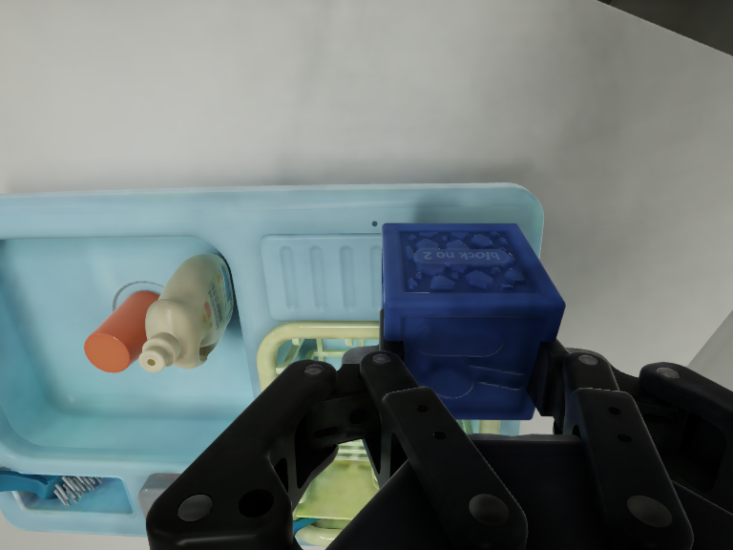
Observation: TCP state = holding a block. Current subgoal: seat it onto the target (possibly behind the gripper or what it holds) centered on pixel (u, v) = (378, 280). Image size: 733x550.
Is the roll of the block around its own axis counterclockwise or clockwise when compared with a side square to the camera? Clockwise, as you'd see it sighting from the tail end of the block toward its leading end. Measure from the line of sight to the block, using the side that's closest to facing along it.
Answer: clockwise

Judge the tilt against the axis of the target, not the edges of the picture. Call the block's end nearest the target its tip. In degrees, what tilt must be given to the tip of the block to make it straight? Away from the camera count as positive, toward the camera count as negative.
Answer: +11°

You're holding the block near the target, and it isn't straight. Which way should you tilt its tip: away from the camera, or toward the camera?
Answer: away

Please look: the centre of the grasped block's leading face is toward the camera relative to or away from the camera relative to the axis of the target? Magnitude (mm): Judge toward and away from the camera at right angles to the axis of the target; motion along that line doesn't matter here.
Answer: toward, 19 mm

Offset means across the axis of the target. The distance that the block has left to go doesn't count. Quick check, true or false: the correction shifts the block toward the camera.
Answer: False

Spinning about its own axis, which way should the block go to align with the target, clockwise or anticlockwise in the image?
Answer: It should go anticlockwise.

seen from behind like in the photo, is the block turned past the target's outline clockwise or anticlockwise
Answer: clockwise

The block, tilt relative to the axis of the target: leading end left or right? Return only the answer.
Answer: left

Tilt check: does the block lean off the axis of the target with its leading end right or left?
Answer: left
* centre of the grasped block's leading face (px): (444, 277)
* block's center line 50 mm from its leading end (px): (463, 361)
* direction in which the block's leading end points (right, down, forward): [0.02, -0.55, 0.83]
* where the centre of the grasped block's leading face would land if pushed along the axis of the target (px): (438, 247)
